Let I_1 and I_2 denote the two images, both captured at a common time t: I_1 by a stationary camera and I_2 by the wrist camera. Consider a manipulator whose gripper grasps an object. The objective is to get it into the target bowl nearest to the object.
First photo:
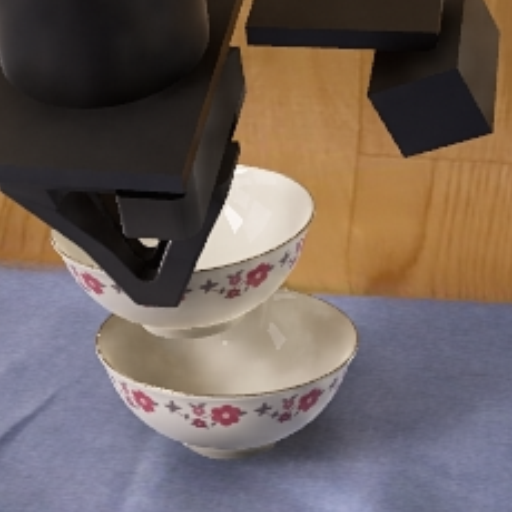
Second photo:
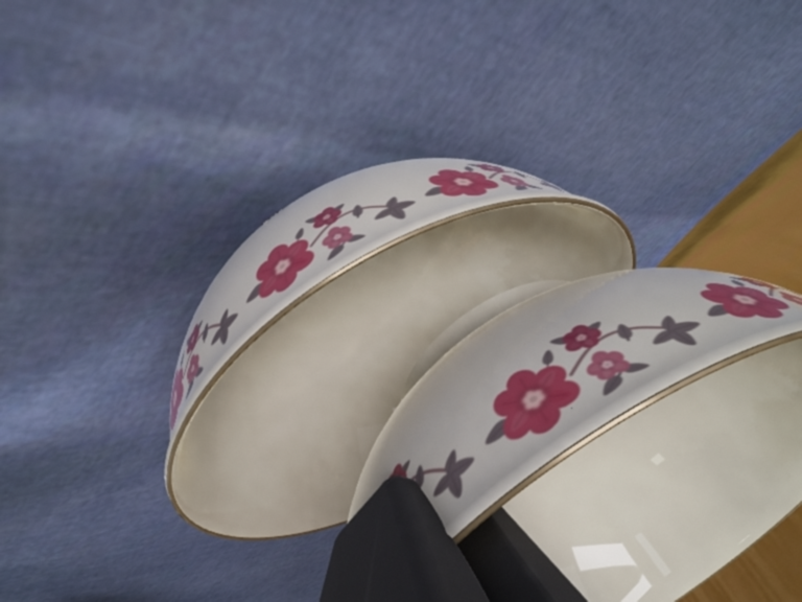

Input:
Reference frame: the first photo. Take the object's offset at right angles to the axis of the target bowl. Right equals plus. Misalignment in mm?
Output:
-11.5 mm
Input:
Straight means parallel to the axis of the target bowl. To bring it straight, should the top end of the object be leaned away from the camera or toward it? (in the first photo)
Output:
Lean it 4 degrees away from the camera.
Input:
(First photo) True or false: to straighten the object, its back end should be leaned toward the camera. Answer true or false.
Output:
false
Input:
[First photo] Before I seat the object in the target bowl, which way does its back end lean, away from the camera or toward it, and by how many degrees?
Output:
Toward the camera, by 4 degrees.
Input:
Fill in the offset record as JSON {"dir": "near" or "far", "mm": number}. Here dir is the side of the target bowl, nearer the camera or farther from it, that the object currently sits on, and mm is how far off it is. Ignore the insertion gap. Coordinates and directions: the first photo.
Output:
{"dir": "far", "mm": 9.3}
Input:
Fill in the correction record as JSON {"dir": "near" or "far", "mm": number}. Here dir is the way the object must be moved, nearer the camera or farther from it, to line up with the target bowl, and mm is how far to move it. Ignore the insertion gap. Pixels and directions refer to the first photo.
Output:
{"dir": "near", "mm": 9.3}
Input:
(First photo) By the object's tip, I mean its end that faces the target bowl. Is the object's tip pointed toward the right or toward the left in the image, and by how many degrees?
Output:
Toward the right, 5°
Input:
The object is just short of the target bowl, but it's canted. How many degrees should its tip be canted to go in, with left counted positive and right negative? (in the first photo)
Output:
+5°
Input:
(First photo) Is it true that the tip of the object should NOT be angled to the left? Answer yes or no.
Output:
no
